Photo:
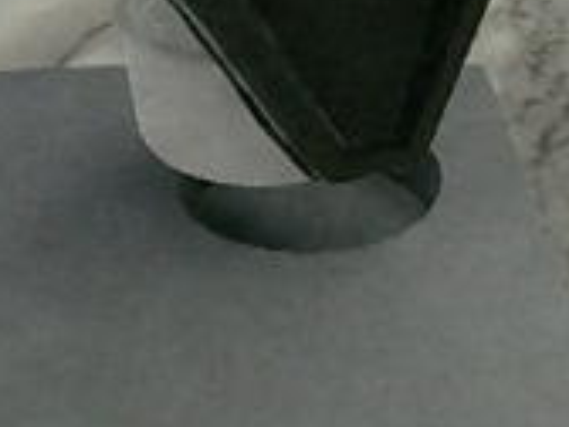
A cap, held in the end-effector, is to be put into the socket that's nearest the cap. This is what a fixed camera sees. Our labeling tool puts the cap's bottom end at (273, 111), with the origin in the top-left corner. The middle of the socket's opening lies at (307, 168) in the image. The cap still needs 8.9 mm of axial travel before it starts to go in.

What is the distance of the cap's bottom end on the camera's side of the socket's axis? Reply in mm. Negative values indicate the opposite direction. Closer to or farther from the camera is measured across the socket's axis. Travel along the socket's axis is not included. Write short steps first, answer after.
Bottom at (273, 111), socket at (307, 168)
Gap along the axis ≈ 8.9 mm
Pushed straight in, it lands at (274, 177)
Its miss has a component of 8.8 px closer to the camera
Scale that way ≈ 4.71 px/mm
Offset = 8.8 / 4.71 = 1.9 mm
Answer: 1.9

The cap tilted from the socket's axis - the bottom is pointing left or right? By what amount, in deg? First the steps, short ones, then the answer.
Bottom at (273, 111)
10 mm back along its center line: (268, 30)
If it were straight, that would be at (273, 28)
The difference has a component of 5.4 px left
At about 9.53 px/mm, that's 5.4 / 9.53 = 0.6 mm
Its top leans asin(0.6 / 10) = 3° that way, so its bottom points right
Answer: right, 3 deg

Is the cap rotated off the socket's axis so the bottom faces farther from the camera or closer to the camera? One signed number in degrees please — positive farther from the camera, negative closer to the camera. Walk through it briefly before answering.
Bottom at (273, 111)
10 mm back along its center line: (268, 30)
If it were straight, that would be at (273, 28)
The difference has a component of 1.4 px closer to the camera
At about 3.9 px/mm, that's 1.4 / 3.9 = 0.4 mm
Its top leans asin(0.4 / 10) = 2° that way, so its bottom points farther from the camera
Answer: 2

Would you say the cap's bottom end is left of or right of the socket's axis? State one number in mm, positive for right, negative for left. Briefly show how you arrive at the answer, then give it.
Bottom at (273, 111), socket at (307, 168)
Gap along the axis ≈ 8.9 mm
Pushed straight in, it lands at (274, 177)
Its miss has a component of 32.9 px left
Scale that way ≈ 8.54 px/mm
Offset = 32.9 / 8.54 = 3.9 mm
Answer: -3.9

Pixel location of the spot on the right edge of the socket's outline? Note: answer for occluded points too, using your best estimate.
(441, 168)

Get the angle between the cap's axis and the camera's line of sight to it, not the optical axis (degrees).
59 deg

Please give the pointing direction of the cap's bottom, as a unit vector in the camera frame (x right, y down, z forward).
[-0.03, 0.74, 0.67]

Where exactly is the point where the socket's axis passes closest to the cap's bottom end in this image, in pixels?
(308, 102)
